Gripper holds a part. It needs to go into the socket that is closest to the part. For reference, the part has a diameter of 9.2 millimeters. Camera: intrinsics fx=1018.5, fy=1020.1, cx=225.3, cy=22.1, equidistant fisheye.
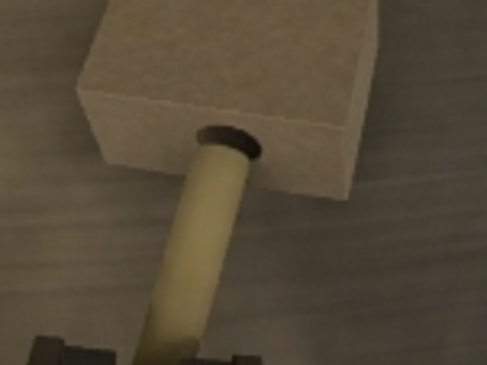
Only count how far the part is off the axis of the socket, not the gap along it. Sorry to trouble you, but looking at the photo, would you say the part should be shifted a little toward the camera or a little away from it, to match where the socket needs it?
toward
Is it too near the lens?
No
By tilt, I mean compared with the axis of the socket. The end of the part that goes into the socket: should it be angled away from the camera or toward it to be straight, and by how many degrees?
Away from the camera, 8°
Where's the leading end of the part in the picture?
[223, 154]
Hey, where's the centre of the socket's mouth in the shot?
[229, 143]
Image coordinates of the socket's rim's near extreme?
[234, 127]
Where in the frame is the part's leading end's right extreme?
[250, 162]
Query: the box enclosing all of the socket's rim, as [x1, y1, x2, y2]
[196, 124, 262, 162]
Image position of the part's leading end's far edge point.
[220, 164]
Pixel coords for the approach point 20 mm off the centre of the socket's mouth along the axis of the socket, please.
[198, 252]
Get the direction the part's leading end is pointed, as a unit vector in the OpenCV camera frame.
[0.25, -0.84, 0.47]
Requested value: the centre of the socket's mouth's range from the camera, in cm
16.7 cm
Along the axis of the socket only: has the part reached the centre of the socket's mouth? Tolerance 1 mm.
Yes
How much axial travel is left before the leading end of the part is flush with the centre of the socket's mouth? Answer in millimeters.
0.8 mm
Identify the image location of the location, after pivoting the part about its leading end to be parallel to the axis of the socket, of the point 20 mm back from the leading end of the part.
[192, 262]
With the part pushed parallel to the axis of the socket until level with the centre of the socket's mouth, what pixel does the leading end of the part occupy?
[224, 150]
